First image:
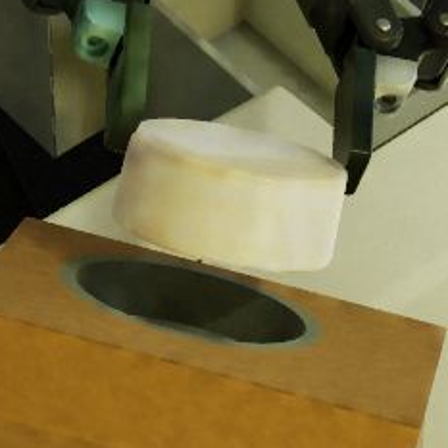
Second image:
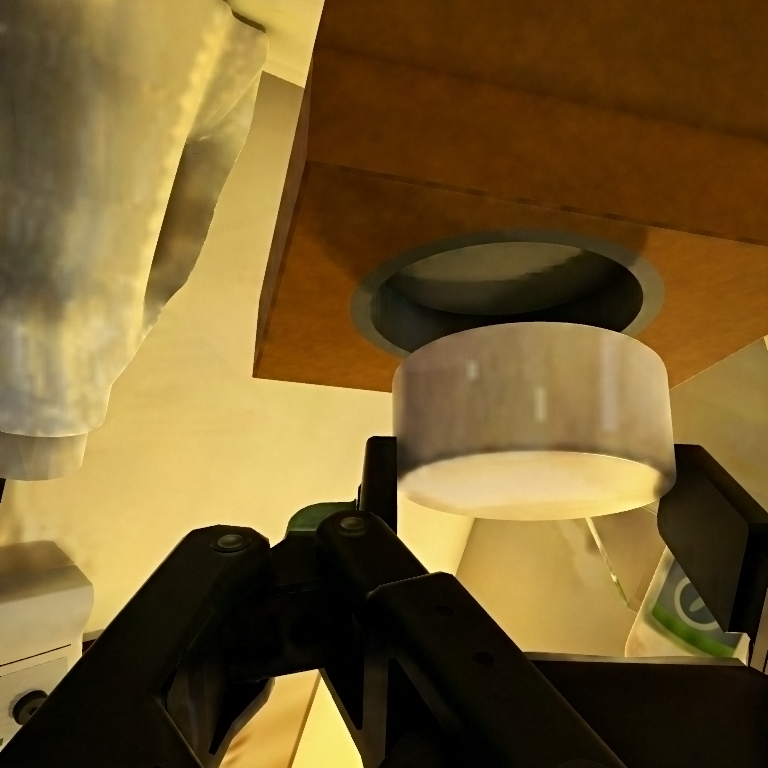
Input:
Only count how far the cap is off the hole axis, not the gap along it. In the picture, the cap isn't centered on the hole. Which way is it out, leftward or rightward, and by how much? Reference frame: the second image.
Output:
Rightward, 4.5 mm

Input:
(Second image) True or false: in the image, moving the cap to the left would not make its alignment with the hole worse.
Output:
True

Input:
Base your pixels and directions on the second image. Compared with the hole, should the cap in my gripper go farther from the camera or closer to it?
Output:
It should go farther from the camera.

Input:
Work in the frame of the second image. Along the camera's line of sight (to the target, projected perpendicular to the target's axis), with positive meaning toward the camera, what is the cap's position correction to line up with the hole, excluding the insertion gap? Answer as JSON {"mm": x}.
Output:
{"mm": -1.2}

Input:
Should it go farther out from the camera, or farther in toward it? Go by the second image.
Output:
Farther out from the camera, 1.2 mm.

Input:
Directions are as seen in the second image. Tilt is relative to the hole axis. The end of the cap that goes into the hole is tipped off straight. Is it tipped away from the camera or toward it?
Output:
away
